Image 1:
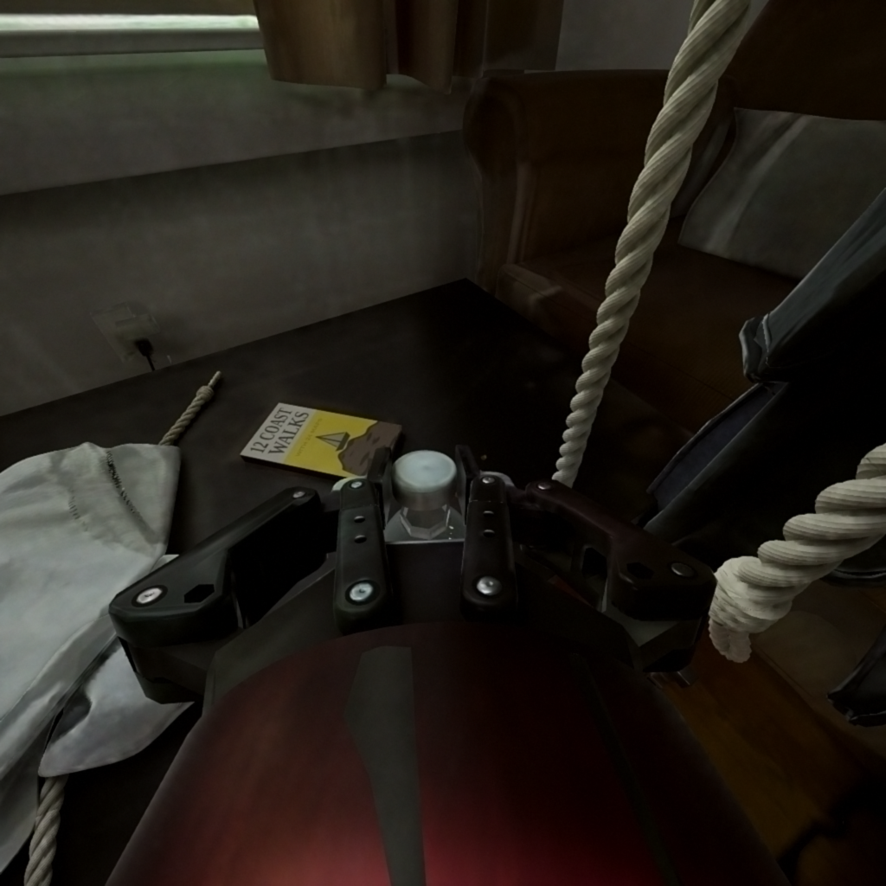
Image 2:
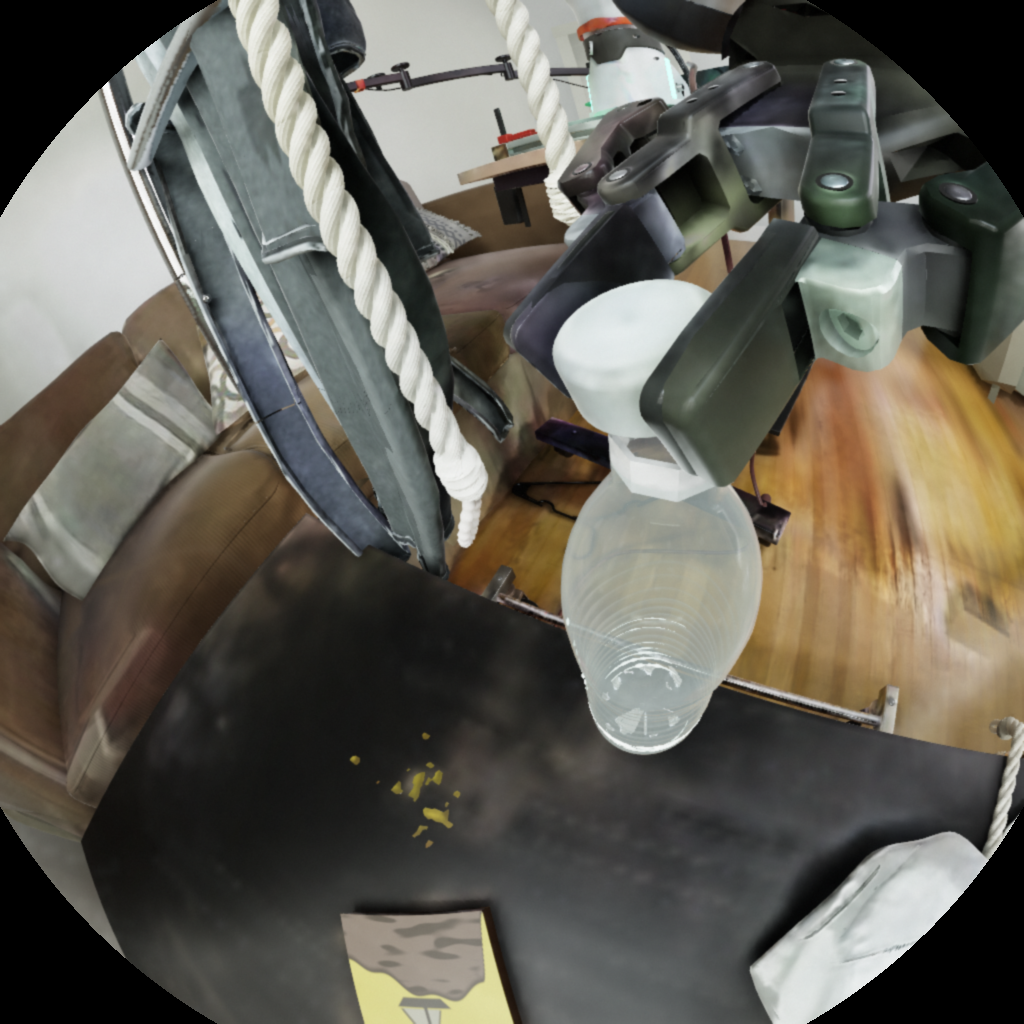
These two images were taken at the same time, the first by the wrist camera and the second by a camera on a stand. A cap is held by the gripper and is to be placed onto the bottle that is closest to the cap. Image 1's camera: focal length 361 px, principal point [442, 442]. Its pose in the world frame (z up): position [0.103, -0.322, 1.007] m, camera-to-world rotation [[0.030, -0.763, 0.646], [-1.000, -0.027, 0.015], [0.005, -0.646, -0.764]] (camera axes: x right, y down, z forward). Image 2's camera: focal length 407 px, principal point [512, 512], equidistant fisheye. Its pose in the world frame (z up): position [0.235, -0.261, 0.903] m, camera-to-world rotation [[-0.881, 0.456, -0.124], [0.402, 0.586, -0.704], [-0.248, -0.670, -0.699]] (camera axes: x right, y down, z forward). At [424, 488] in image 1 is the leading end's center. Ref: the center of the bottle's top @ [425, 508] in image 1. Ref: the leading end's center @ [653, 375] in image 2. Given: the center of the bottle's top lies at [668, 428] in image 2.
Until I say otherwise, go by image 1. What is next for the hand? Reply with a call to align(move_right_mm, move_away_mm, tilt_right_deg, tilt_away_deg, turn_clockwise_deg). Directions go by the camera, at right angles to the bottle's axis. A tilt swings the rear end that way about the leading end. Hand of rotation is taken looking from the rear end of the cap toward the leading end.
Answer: align(-0.4, -3.2, -1, -16, 0)
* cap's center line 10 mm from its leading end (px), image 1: [423, 471]
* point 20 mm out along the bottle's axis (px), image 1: [423, 485]
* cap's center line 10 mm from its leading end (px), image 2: [637, 330]
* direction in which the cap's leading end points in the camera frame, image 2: [0.47, 0.51, 0.72]
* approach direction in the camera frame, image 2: [0.25, 0.67, 0.70]
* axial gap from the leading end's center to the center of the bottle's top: 13.1 mm
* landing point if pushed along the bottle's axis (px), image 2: [655, 434]
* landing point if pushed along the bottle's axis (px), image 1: [425, 503]
